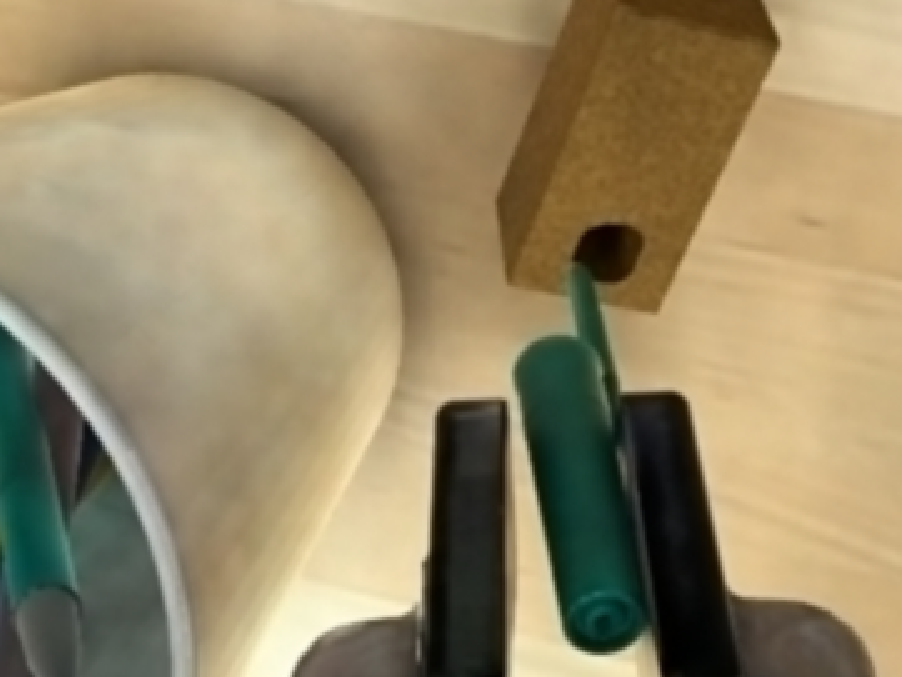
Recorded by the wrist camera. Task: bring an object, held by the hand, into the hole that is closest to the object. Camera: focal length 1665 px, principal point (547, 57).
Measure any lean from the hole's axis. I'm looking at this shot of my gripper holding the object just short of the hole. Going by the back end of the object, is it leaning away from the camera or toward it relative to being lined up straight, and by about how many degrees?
Toward the camera, 7°
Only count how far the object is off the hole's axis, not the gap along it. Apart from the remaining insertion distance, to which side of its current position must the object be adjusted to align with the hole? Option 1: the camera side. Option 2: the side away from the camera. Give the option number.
2
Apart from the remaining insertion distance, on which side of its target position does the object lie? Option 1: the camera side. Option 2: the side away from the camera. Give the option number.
1
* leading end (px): (576, 271)
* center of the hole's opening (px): (607, 253)
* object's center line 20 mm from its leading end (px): (595, 365)
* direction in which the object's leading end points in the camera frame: [-0.09, -0.41, 0.91]
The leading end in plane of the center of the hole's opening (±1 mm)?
no
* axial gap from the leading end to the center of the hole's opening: 11.7 mm
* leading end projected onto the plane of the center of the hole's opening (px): (565, 215)
